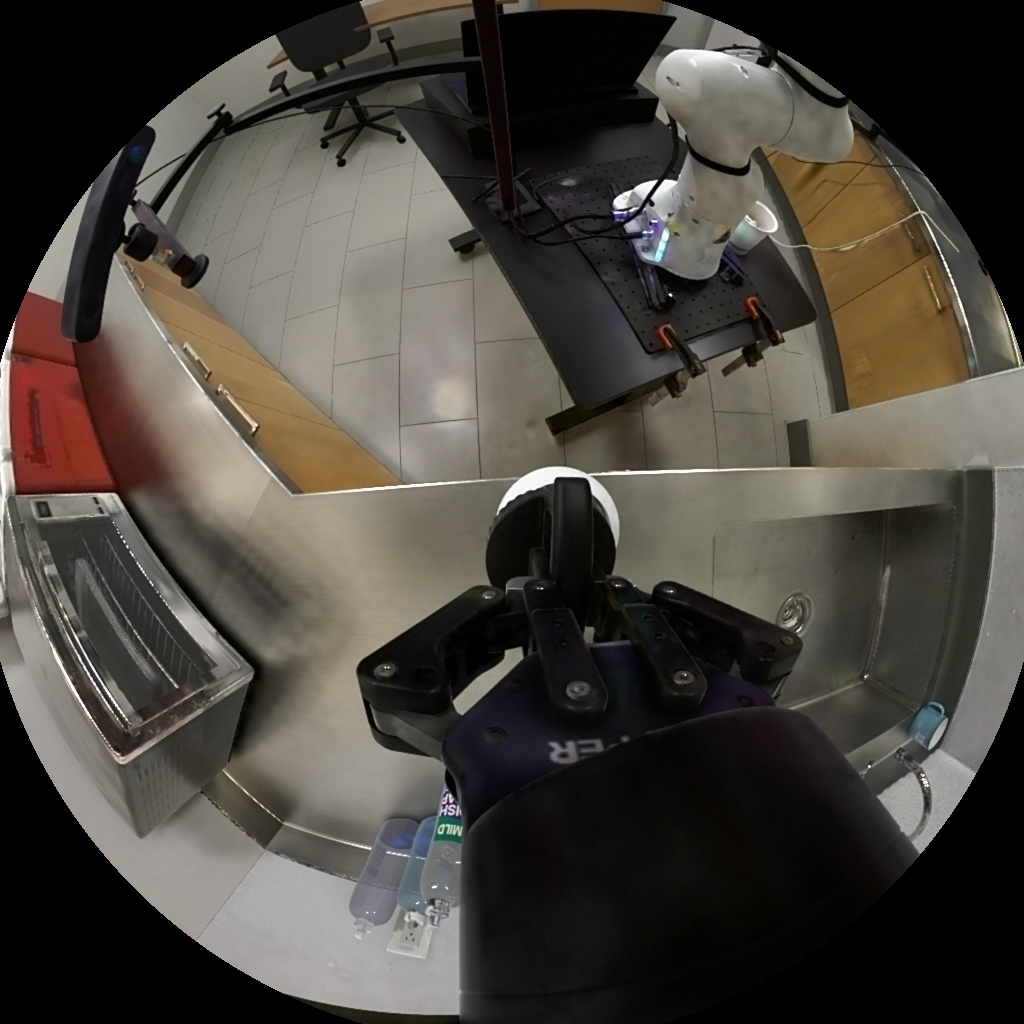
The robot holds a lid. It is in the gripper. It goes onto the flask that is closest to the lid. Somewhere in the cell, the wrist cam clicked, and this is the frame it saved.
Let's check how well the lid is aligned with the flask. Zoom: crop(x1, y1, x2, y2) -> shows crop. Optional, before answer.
crop(420, 390, 660, 630)
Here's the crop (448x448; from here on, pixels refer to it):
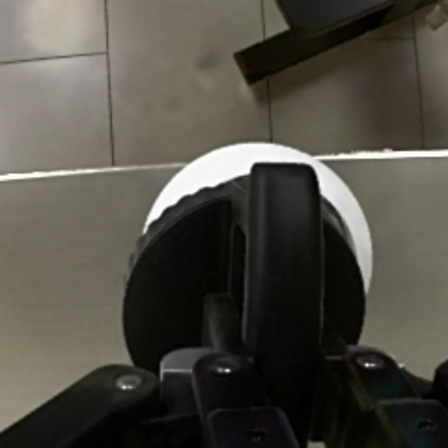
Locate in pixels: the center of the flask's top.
(265, 271)
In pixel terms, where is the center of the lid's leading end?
(236, 294)
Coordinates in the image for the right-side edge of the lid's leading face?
(345, 289)
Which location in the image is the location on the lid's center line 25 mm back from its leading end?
(252, 321)
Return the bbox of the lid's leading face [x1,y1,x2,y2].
[122, 181, 344, 396]
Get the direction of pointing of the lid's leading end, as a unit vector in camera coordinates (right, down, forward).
[-0.07, -0.21, 0.98]
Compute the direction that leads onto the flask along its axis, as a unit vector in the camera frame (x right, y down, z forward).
[0.05, -0.05, 1.00]
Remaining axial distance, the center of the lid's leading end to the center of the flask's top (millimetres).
Hard to tell when looking along the axis: about 2 to 26 mm. A side view would settle it.
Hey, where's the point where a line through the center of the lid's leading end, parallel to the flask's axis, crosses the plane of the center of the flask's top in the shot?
(234, 286)
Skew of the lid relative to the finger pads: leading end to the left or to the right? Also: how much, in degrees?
1.3° left
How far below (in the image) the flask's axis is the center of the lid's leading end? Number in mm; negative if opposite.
4.9
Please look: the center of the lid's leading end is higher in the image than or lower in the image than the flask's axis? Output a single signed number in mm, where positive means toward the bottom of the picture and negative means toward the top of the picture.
4.9
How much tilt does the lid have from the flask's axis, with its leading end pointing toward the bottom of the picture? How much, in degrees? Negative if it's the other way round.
-9.2
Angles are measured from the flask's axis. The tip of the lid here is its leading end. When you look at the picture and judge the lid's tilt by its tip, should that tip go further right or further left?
The tip should go further right.
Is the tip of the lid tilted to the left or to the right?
The tip is tilted to the left.
